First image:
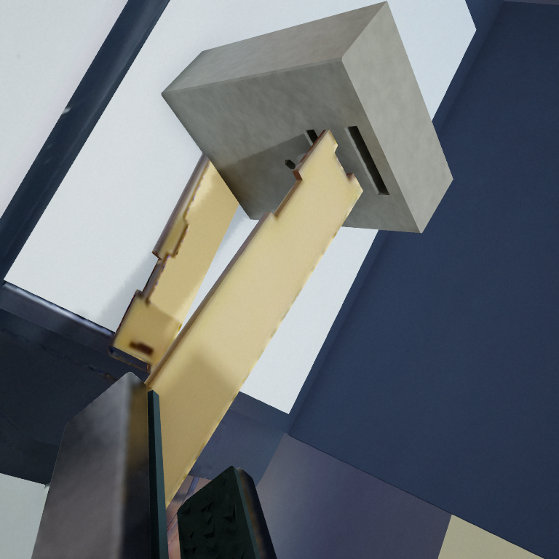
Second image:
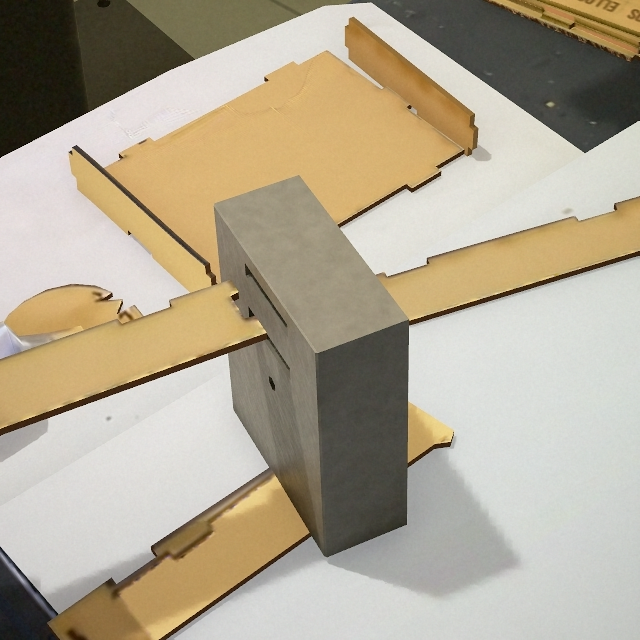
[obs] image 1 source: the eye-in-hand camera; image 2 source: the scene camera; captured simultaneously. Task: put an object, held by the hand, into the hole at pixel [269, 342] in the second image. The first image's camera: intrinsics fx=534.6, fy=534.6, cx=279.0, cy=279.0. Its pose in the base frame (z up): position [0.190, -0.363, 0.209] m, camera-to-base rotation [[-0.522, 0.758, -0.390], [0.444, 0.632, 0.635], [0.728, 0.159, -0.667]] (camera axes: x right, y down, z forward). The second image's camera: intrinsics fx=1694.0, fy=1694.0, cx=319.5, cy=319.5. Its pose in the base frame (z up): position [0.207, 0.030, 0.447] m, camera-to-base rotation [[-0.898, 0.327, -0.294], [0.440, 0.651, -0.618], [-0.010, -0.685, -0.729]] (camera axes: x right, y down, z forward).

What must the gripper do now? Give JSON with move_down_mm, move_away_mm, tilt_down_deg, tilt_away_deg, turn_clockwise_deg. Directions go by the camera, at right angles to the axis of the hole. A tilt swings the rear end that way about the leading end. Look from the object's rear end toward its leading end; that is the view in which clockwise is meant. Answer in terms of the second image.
{"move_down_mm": 10.8, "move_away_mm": 5.9, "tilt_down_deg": 1, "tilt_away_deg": 1, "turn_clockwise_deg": 2}
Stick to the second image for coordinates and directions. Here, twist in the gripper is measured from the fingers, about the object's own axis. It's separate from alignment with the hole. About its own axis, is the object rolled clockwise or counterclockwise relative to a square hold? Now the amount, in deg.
11 degrees clockwise
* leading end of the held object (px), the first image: [344, 161]
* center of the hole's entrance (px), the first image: [326, 163]
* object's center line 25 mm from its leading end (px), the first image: [305, 218]
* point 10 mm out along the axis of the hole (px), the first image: [311, 183]
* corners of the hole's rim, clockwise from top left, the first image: [302, 130], [313, 129], [348, 194], [337, 193]
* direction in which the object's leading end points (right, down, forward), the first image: [0.50, -0.77, 0.40]
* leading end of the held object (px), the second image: [249, 308]
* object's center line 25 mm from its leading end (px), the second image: [166, 337]
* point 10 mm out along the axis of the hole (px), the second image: [236, 354]
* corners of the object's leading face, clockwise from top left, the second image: [230, 279], [268, 332], [268, 338], [231, 285]
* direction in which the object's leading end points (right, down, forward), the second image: [0.90, -0.32, 0.31]
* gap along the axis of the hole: 3.7 mm
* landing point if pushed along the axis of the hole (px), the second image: [261, 304]
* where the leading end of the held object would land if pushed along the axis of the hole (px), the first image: [349, 153]
